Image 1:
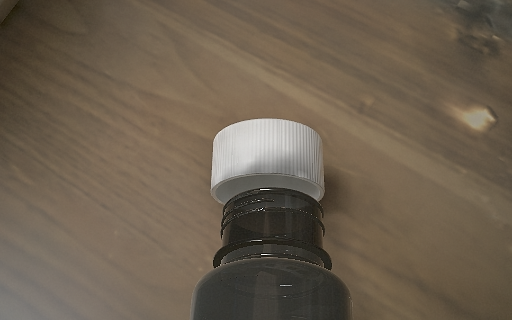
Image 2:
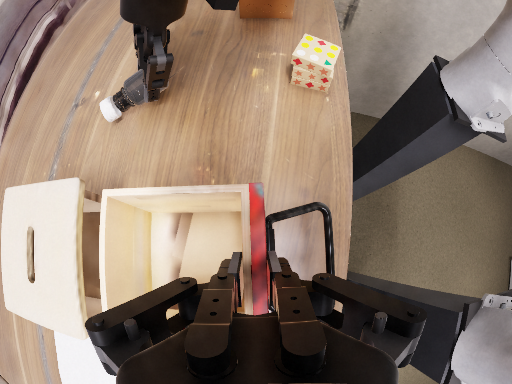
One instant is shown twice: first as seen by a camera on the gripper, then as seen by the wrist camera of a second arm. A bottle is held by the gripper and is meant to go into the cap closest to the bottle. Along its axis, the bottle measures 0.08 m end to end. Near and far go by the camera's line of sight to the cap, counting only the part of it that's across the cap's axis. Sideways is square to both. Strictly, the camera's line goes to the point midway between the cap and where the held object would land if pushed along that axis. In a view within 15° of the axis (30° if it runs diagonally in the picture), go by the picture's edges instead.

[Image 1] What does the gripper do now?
Swing the bottle's tail end 10° away from the viewer, pivoting on its leading end. Move the bottle 2 mm to the left and 2 mm toward the viewer. Then guide it straight in.
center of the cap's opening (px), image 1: (267, 194)
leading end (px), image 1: (273, 212)
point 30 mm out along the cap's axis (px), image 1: (267, 287)
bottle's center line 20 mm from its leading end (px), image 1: (272, 270)
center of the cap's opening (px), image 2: (115, 106)
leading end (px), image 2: (119, 103)
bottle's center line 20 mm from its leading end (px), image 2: (128, 96)
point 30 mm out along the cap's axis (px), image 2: (132, 95)
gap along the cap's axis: 6 mm
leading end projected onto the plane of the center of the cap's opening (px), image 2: (116, 105)
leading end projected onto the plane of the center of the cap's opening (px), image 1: (273, 196)
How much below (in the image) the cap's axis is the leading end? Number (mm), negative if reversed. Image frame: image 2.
0
